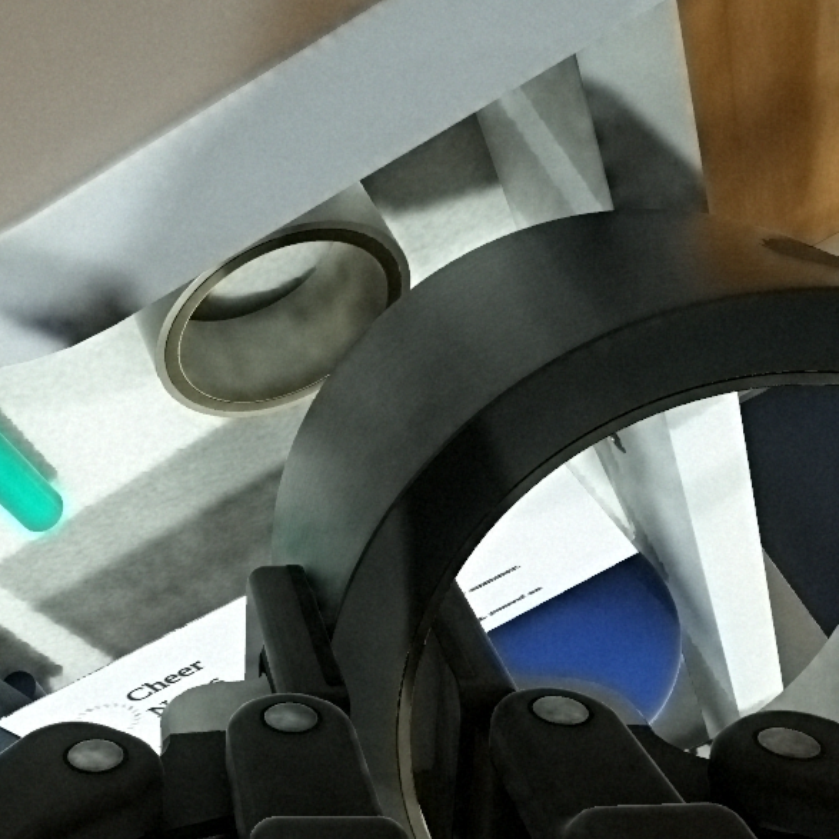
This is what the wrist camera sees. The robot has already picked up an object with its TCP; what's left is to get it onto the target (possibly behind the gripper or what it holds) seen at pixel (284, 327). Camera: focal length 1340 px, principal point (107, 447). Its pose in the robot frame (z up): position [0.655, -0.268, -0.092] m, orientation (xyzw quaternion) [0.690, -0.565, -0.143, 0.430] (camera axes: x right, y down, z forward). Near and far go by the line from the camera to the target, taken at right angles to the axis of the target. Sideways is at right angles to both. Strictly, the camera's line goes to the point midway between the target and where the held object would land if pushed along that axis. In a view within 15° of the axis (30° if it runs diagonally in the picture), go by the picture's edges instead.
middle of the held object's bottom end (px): (604, 539)
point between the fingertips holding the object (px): (340, 633)
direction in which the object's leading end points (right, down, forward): [0.00, -0.34, 0.94]
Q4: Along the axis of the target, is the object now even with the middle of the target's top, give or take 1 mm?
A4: no
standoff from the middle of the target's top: 63.0 mm
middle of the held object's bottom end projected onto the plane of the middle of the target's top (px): (420, 250)
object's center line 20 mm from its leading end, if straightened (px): (678, 655)
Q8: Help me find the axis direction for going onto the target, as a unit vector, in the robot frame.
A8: [0.00, 0.00, -1.00]
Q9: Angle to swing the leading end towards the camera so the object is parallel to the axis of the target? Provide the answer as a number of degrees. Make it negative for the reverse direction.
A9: 36.0
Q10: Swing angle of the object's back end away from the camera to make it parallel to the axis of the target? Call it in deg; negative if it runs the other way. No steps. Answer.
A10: 36.0
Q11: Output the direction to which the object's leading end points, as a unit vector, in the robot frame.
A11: [-0.42, -0.41, -0.81]
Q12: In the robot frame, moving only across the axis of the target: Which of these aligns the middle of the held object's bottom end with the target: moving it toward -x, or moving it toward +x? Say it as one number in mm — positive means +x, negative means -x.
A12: -19.4
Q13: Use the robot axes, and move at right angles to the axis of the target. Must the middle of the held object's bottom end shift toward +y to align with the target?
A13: yes
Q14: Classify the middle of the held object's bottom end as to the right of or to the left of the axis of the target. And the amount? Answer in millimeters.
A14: 26.8 mm right
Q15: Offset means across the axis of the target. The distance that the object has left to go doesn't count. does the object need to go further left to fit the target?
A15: yes
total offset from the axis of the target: 26.8 mm
